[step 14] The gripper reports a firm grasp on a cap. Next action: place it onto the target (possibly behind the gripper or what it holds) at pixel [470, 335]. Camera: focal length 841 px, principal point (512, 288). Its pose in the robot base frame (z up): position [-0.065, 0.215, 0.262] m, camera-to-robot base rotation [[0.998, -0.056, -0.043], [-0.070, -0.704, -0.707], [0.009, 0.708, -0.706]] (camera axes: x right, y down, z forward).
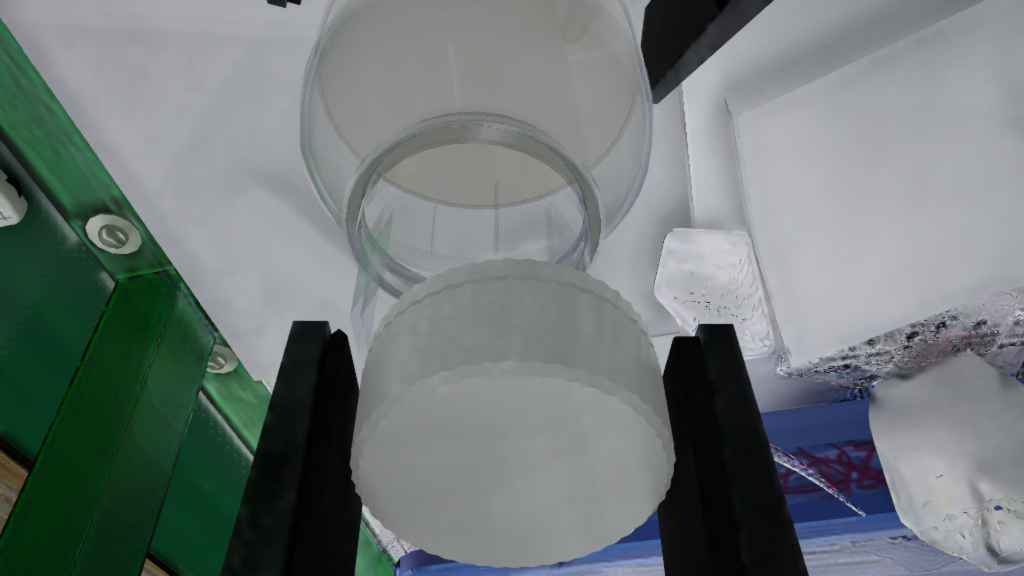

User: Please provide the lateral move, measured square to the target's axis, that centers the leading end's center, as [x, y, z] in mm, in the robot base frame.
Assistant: [-5.7, 0.6, 0.0]
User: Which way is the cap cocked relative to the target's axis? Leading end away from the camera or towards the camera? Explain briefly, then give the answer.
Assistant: If it were straight, the cap would be seen about 51° from end-on
It's seen about 45° from end-on
Its rear end leans 51 - 45 = 6° towards the camera, so its leading end points away from the camera
Final answer: Away
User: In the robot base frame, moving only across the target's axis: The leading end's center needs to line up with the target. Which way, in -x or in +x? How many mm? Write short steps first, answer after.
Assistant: Move right ≈ -5.7 mm, along [1.00, -0.10, 0.00]
Move away from the camera ≈ -0.1 mm, along [-0.10, -1.00, 0.00]
x: -5.7 × 1.0 + -0.1 × -0.1 = -5.7 mm
Final answer: 5.7 mm -x
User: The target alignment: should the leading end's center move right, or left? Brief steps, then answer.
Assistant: Leading end at (511, 369), target at (470, 335)
Gap along the axis ≈ 6.0 mm
Pushed straight on, it lands at (511, 336)
Its miss has a component of 40.9 px right
Scale that way ≈ 7.19 px/mm
Offset = 40.9 / 7.19 = 5.7 mm
Final answer: Left
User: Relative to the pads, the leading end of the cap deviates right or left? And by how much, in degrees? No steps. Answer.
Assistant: 0°
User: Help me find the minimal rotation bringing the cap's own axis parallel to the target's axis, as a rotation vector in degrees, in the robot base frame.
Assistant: [5, 0, 0]
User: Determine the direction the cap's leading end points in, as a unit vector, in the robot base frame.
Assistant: [-0.01, -0.09, -1.00]
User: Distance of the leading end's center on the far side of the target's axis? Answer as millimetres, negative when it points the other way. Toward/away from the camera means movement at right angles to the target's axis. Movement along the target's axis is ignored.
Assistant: 0.1
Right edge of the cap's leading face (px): (653, 371)
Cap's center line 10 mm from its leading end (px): (512, 427)
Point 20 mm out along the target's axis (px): (465, 457)
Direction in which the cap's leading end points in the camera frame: [-0.01, -0.64, 0.77]
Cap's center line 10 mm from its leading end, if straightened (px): (512, 431)
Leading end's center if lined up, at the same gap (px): (469, 368)
